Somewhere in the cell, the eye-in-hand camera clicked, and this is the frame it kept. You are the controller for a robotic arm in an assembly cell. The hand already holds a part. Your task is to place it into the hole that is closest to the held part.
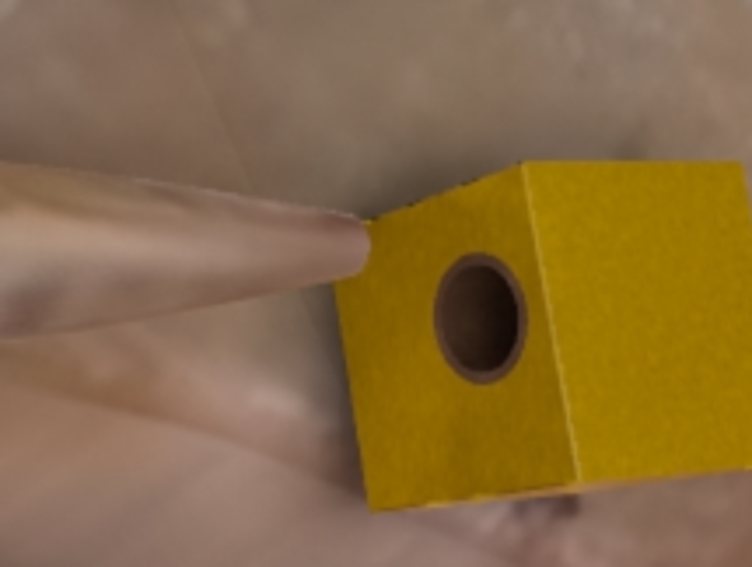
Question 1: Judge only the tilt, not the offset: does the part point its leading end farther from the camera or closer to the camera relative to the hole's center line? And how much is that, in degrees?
Closer, 1 deg

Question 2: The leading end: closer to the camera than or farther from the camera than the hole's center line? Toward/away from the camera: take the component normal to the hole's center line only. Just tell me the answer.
Closer

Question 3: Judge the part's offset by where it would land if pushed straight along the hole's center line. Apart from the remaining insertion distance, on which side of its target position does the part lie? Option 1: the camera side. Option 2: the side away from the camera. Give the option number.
1

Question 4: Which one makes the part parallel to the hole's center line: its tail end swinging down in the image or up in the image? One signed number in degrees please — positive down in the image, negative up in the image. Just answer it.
0

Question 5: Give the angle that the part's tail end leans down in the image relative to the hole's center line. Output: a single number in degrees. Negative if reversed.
0

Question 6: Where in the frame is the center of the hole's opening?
(479, 318)

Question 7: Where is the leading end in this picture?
(361, 245)

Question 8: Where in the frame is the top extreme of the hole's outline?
(477, 264)

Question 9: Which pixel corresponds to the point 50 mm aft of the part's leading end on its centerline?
(38, 251)

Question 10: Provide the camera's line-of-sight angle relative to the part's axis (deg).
52 deg

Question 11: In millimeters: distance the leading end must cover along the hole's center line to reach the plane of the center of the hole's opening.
27.2 mm

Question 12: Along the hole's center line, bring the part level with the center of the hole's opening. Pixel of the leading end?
(513, 241)
